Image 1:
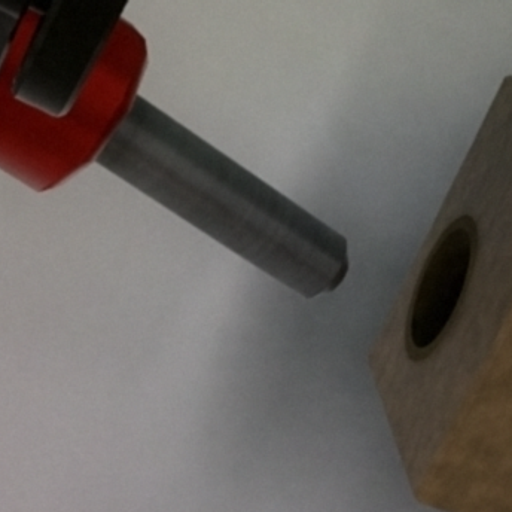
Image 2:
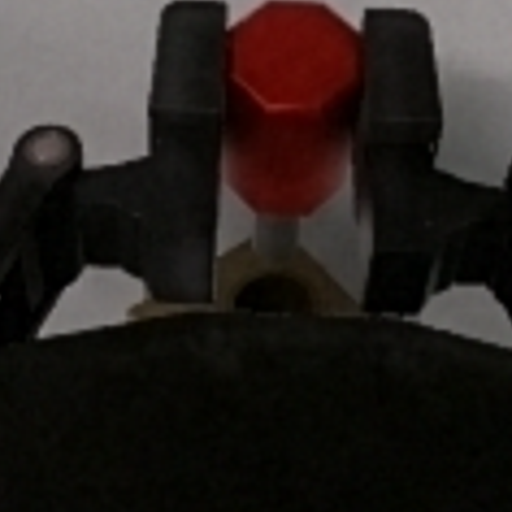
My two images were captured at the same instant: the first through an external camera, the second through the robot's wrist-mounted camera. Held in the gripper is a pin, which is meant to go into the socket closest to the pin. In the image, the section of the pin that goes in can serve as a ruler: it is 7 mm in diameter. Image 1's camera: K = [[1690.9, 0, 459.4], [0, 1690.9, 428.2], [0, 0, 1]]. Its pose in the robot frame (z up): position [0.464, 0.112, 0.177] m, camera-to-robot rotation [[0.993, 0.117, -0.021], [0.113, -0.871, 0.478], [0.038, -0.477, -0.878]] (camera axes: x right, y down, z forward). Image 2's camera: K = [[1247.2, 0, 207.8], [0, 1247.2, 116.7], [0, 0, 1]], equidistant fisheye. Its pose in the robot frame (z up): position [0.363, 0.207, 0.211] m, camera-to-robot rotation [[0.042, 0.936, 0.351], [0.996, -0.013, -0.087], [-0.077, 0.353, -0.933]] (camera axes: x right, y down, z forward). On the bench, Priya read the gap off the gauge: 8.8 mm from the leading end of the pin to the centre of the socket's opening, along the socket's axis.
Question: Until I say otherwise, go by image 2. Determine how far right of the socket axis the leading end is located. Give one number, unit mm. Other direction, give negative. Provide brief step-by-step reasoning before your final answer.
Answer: Leading end at (274, 245), socket at (273, 305)
Gap along the axis ≈ 8.8 mm
Pushed straight in, it lands at (276, 280)
Its miss has a component of 4.3 px right
Scale that way ≈ 6.46 px/mm
Offset = 4.3 / 6.46 = 0.7 mm
So: 0.7
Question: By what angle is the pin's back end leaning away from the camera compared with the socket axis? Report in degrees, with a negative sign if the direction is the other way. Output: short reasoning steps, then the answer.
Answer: If it were straight, the pin would be seen about 38° from end-on
It's seen about 23° from end-on
Its back end leans 38 - 23 = 15° closer to the camera, so its leading end points farther from the camera
So: -15
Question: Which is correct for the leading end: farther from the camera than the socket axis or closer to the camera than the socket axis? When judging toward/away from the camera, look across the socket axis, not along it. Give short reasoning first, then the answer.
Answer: Image 2: leading end at (274, 245), socket at (273, 305)
Image 1: leading end at (335, 275), socket at (440, 288)
Let g be the gap along the axis, d the offset away from image 2's camera, and s the offset to the right in image 2
s ≈ 0.7 mm
In image 2 it looks 9.0 mm out along the axis: 0.58 g + 0.82 d = 9.0
In image 1 it looks 9.7 mm out along the axis: 0.95 g + 0.25 d + 0.2 s = 9.7
Solving: g = 8.8 mm, d = 4.7 mm
So: farther
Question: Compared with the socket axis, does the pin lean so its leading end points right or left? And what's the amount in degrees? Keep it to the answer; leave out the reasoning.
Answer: 4 degrees left
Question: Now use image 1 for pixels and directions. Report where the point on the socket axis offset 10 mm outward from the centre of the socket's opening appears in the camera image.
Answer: (344, 251)
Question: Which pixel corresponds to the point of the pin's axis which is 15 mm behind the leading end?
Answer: (209, 190)
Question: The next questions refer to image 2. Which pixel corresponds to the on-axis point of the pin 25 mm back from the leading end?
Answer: (282, 171)
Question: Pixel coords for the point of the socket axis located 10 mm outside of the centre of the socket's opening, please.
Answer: (271, 266)
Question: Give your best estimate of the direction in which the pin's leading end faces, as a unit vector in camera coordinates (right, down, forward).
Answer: [0.00, 0.49, 0.87]
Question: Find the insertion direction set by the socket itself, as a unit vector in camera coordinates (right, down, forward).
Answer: [0.07, 0.69, 0.72]
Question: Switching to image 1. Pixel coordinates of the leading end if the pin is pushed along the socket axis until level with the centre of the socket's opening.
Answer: (418, 306)
